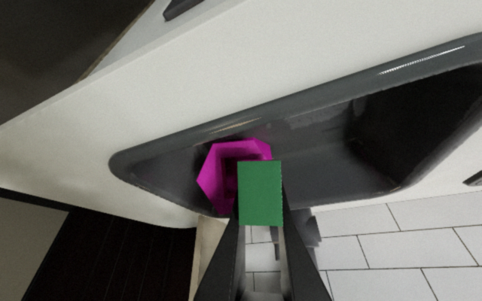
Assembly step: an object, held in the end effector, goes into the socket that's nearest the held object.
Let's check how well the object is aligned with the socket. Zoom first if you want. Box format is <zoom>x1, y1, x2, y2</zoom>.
<zoom>220, 100, 360, 240</zoom>
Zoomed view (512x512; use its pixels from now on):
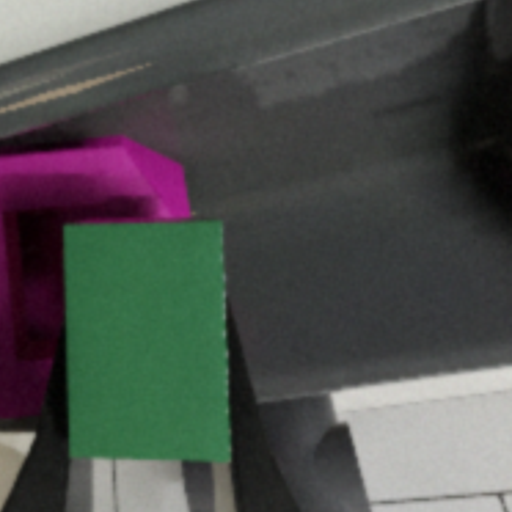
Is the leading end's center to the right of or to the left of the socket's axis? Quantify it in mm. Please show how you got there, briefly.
Leading end at (148, 304), socket at (60, 282)
Gap along the axis ≈ 21.9 mm
Pushed straight in, it lands at (144, 288)
Its miss has a component of 84.8 px to the right
Scale that way ≈ 3.87 px/mm
Offset = 84.8 / 3.87 = 21.9 mm
=> 21.9 mm right
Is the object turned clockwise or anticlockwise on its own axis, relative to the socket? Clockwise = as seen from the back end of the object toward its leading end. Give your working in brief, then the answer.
Across its leading end, its midline runs from (89, 305) to (208, 304)
Matched to the socket, that would run from (90, 308) to (207, 300)
So it's rolled about 4° clockwise
=> clockwise
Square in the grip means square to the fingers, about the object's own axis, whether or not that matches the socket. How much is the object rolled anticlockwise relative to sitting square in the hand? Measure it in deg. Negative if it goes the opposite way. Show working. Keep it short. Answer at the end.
Across its leading end, its midline runs from (89, 305) to (208, 304)
Square in the fingers, that would run from (89, 304) to (208, 304)
So it's rolled about 1° anticlockwise
=> 1
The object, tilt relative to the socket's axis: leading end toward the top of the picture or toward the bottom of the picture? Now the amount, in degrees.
1 deg down
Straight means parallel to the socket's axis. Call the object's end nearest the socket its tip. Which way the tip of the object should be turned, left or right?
It should be turned to the left.
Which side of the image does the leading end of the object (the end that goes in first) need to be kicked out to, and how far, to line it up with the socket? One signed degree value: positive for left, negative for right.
3°
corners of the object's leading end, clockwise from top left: (87, 219), (205, 216), (211, 393), (92, 391)
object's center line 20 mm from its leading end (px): (146, 321)
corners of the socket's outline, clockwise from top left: (2, 211), (104, 202), (118, 353), (16, 361)
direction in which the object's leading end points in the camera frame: [0.13, 0.03, 0.99]
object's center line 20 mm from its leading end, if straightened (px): (152, 324)
